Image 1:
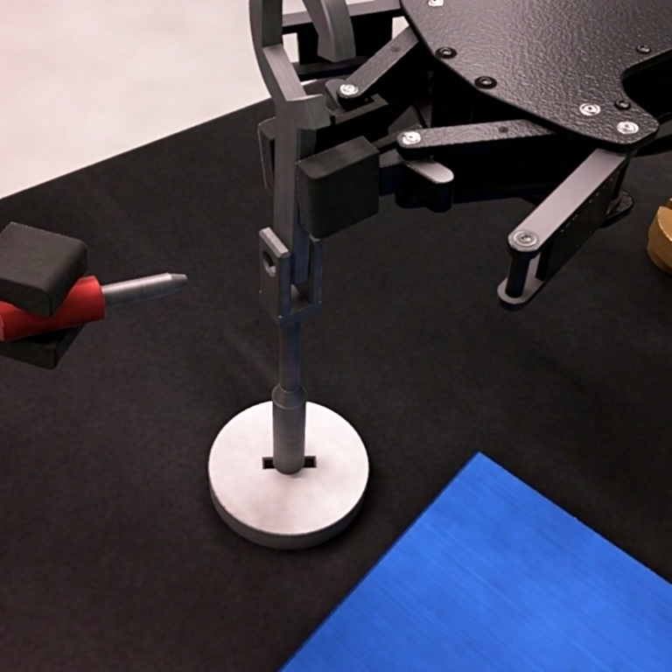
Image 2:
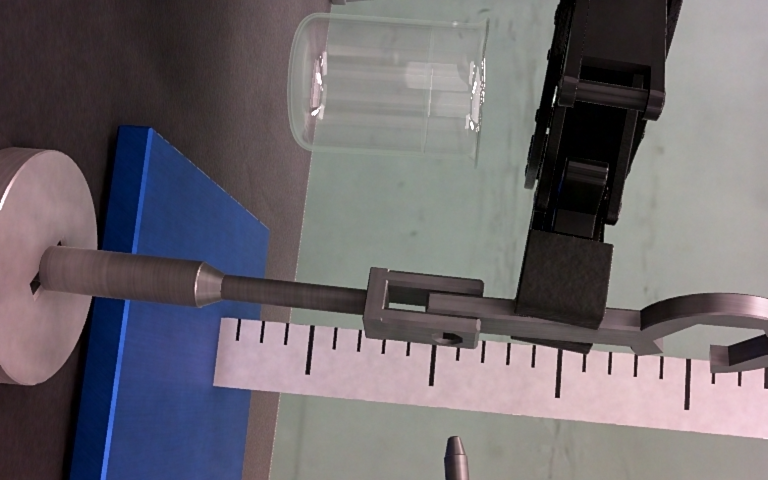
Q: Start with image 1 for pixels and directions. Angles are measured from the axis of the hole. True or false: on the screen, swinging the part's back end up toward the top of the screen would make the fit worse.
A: True
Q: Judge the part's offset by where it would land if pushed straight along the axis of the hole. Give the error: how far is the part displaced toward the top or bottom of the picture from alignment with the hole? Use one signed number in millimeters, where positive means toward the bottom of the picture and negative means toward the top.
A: -2.8 mm
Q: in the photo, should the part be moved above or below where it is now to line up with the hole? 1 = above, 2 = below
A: 2
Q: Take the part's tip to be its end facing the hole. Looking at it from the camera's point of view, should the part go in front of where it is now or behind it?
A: behind
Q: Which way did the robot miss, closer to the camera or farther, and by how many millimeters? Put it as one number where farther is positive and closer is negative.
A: -2.4 mm
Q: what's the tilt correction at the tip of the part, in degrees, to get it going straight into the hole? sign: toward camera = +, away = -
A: +8°
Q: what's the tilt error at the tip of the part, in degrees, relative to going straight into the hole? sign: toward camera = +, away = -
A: -8°
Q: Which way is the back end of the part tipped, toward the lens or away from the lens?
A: Toward the lens
